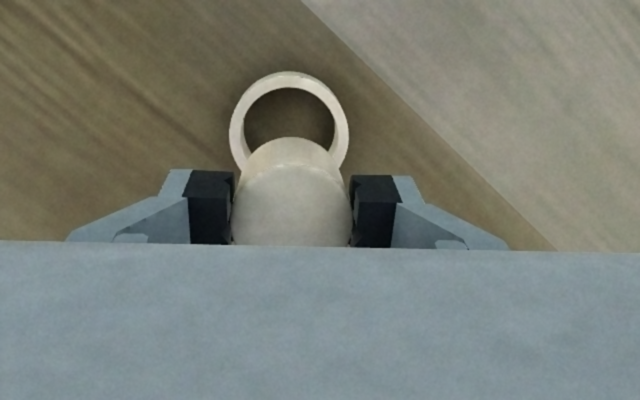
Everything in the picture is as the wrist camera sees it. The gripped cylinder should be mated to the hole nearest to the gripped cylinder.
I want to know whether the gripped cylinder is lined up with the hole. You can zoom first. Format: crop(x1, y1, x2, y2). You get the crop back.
crop(190, 50, 440, 300)
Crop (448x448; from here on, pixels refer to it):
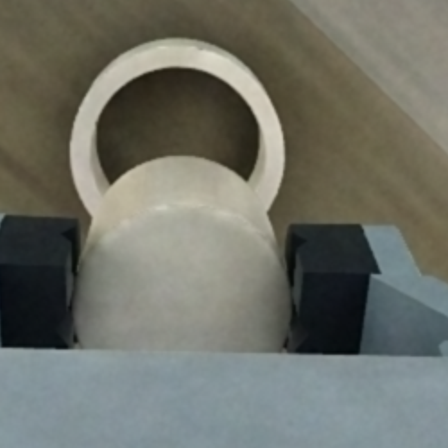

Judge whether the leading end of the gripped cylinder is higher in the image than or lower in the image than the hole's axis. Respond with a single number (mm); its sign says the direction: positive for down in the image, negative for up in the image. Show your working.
Leading end at (181, 243), hole at (177, 156)
Gap along the axis ≈ 29.2 mm
Pushed straight in, it lands at (181, 196)
Its miss has a component of 39.5 px down in the image
Scale that way ≈ 5.18 px/mm
Offset = 39.5 / 5.18 = 7.6 mm
So: 7.6

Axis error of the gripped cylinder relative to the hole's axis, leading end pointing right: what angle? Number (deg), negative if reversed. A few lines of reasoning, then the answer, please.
Leading end at (181, 243)
20 mm back along its center line: (182, 288)
If it were straight, that would be at (180, 288)
The difference has a component of 1.8 px right
At about 7.15 px/mm, that's 1.8 / 7.15 = 0.3 mm
Its rear end leans asin(0.3 / 20) = 1° that way, so its leading end points left
So: -1

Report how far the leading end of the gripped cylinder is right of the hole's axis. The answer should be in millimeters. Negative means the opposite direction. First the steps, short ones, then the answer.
Leading end at (181, 243), hole at (177, 156)
Gap along the axis ≈ 29.2 mm
Pushed straight in, it lands at (181, 196)
Its miss has a component of 3.2 px right
Scale that way ≈ 5.32 px/mm
Offset = 3.2 / 5.32 = 0.6 mm
So: 0.6

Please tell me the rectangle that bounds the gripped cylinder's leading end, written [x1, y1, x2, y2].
[89, 154, 271, 327]

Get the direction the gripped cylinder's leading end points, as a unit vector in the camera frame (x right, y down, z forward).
[-0.06, -0.33, 0.94]

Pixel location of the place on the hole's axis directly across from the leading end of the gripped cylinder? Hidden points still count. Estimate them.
(176, 197)
